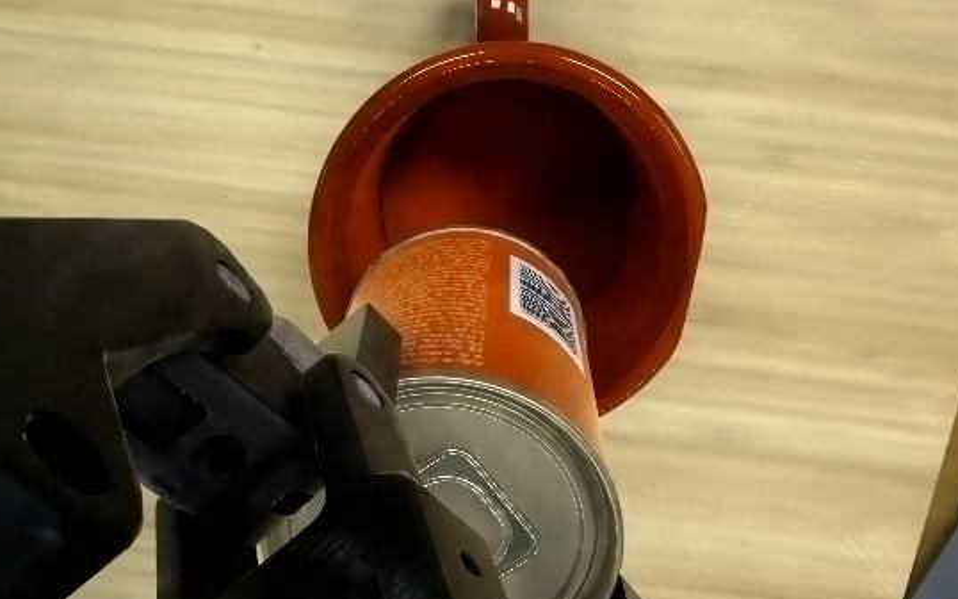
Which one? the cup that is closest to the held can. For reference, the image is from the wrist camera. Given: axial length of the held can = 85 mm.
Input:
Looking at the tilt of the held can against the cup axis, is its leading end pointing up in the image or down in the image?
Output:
up
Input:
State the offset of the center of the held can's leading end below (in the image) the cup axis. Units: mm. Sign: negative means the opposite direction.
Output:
17.0
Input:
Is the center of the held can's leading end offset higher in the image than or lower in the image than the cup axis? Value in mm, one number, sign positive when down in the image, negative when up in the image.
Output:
17.0
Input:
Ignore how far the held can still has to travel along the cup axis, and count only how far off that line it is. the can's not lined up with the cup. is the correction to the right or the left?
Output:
to the right
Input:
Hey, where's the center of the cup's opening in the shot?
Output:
(505, 254)
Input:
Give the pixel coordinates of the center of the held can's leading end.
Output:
(464, 343)
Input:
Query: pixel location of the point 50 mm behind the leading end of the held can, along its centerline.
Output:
(452, 440)
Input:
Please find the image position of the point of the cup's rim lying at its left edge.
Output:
(324, 252)
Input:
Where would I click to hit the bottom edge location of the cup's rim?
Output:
(501, 426)
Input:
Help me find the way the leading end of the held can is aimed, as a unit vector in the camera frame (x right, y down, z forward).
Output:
[0.07, -0.39, 0.92]
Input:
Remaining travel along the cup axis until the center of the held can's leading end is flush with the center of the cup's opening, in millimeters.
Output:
Can't tell exactly when looking along the axis: about 5 to 30 mm. A side view would help.
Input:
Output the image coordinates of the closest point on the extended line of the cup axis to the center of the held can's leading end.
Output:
(505, 268)
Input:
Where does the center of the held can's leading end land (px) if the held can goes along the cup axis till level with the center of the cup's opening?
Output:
(466, 325)
